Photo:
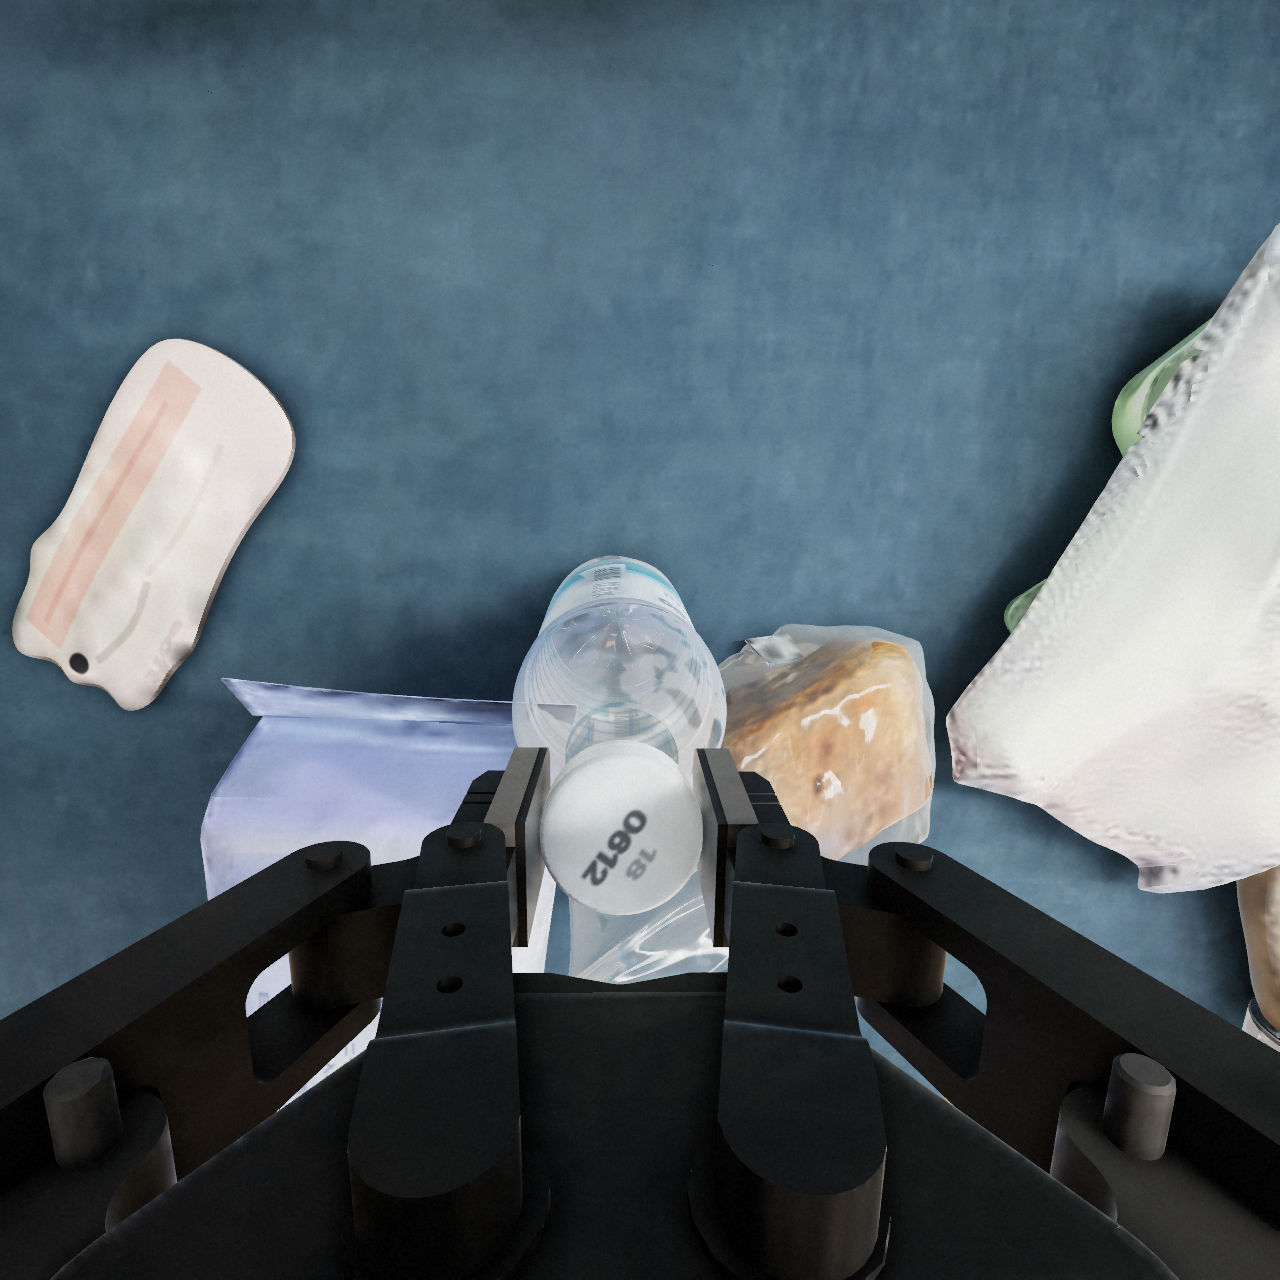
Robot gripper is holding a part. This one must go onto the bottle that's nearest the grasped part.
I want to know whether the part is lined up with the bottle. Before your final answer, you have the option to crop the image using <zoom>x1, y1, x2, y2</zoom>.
<zoom>450, 680, 690, 920</zoom>
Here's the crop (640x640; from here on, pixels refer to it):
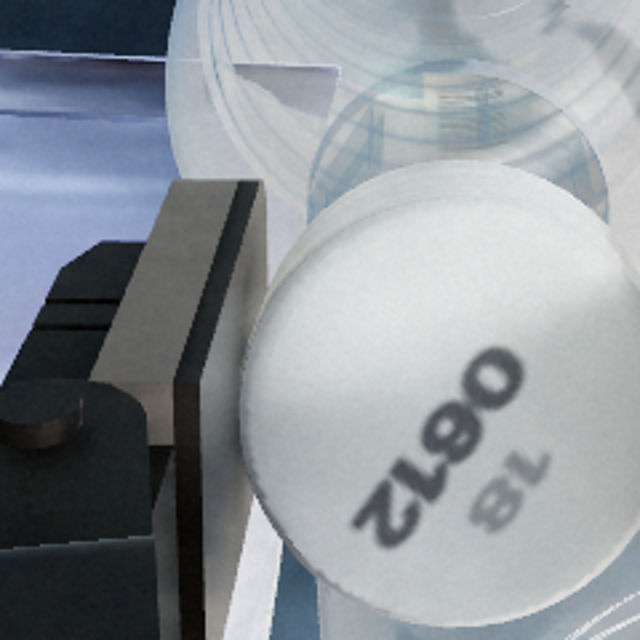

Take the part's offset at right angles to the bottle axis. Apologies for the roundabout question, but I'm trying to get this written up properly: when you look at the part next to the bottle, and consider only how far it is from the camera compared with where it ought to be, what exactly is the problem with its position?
It's too far from the camera

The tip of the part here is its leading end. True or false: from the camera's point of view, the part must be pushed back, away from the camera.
False

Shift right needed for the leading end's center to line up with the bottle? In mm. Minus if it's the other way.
0.5

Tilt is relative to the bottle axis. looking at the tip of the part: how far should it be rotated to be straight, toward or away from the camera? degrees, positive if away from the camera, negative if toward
-12°
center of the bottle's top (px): [460, 280]
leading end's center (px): [456, 353]
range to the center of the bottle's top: 16.1 cm
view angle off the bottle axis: 25 degrees
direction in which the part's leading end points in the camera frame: [-0.03, -0.05, 1.00]
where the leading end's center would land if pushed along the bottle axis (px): [455, 319]
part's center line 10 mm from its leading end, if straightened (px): [459, 418]
